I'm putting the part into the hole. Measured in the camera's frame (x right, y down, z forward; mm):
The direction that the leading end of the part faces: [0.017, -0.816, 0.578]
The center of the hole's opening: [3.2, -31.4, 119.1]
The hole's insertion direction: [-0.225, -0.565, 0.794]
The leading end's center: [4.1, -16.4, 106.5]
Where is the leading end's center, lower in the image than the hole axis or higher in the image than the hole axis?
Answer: Lower

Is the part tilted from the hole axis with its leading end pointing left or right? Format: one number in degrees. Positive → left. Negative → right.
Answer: -13.2

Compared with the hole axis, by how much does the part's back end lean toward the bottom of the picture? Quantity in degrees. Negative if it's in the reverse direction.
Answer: 19.2

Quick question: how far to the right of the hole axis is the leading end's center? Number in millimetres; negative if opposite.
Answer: -3.4
